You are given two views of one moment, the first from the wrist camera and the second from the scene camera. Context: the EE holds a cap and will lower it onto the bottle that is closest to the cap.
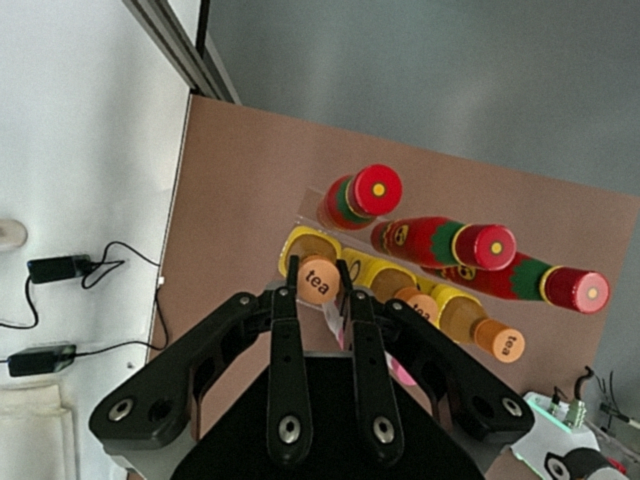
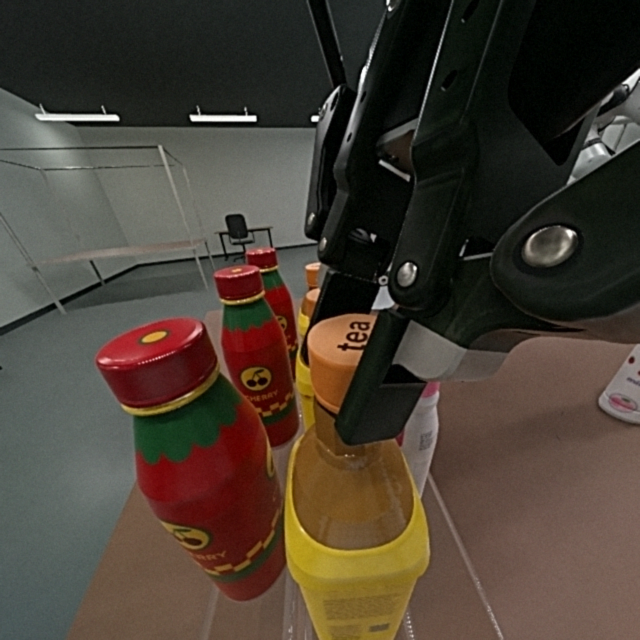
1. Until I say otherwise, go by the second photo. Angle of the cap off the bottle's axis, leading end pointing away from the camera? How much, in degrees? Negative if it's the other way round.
+1
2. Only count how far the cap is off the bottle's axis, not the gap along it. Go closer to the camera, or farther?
Closer.
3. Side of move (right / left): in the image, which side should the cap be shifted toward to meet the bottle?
Left
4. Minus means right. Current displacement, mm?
-2.7 mm
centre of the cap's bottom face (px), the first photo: (316, 275)
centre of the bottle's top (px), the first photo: (314, 269)
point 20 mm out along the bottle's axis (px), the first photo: (316, 275)
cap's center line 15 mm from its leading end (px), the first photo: (317, 279)
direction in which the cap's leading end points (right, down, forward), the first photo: [-0.09, -0.04, 1.00]
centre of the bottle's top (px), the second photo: (347, 394)
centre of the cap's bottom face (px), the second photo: (354, 382)
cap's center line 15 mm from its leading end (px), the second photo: (354, 349)
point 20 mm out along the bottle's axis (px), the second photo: (345, 348)
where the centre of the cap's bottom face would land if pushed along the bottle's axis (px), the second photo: (354, 387)
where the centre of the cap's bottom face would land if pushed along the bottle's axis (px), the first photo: (316, 274)
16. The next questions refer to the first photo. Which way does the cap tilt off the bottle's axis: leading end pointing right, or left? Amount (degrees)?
right, 1°
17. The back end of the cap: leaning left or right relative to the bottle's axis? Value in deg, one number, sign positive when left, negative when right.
+1
